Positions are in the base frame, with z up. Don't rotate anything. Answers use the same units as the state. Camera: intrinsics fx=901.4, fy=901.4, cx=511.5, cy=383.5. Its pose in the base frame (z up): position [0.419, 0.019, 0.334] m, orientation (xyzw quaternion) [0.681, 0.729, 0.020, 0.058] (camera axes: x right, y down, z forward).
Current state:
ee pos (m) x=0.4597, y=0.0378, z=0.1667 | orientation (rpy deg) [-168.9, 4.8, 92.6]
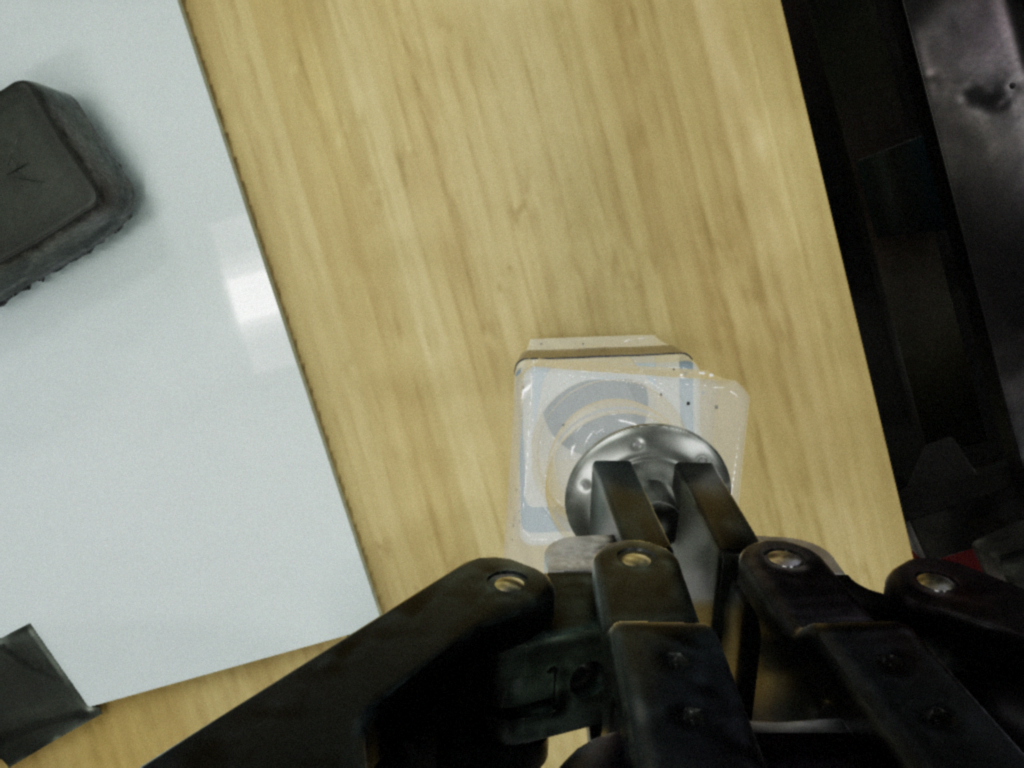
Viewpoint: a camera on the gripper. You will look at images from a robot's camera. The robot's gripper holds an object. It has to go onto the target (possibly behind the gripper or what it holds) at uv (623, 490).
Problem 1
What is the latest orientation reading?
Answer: [-168.9, 4.8, 92.6]
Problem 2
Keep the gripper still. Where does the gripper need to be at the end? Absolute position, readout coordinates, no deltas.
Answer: x=0.4597, y=0.0378, z=0.1667
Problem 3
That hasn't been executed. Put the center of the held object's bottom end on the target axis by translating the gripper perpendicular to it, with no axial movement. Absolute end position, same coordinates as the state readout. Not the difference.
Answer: x=0.4604, y=0.0338, z=0.1667
